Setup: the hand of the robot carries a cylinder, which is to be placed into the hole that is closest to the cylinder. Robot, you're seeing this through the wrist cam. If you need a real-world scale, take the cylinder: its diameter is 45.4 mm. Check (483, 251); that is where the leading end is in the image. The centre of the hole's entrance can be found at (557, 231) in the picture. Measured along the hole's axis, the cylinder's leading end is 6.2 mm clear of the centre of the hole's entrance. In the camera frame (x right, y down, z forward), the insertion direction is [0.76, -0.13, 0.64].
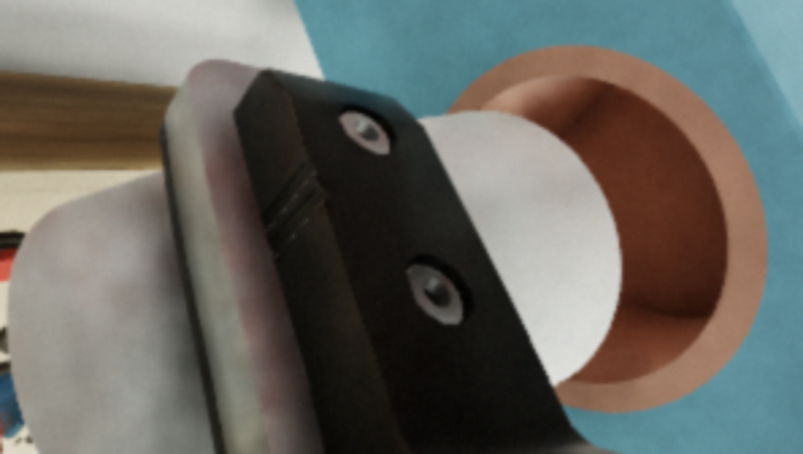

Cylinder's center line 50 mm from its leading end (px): (222, 316)
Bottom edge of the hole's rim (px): (614, 383)
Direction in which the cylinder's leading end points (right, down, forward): [0.74, -0.08, 0.67]
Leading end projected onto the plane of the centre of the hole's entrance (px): (505, 244)
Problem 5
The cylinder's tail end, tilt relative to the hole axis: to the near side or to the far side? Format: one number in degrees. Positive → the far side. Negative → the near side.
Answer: -3
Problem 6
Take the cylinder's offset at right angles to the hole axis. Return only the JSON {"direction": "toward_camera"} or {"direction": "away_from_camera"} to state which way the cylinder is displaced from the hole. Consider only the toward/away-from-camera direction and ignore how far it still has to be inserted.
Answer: {"direction": "away_from_camera"}
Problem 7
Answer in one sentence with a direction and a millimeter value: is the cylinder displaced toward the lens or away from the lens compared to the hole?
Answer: It is displaced 10.3 mm away from the lens.
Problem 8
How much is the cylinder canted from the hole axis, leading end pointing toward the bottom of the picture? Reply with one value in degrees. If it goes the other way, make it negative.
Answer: 2
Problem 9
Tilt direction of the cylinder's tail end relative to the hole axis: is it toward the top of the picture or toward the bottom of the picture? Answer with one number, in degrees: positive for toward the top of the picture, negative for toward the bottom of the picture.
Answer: 2
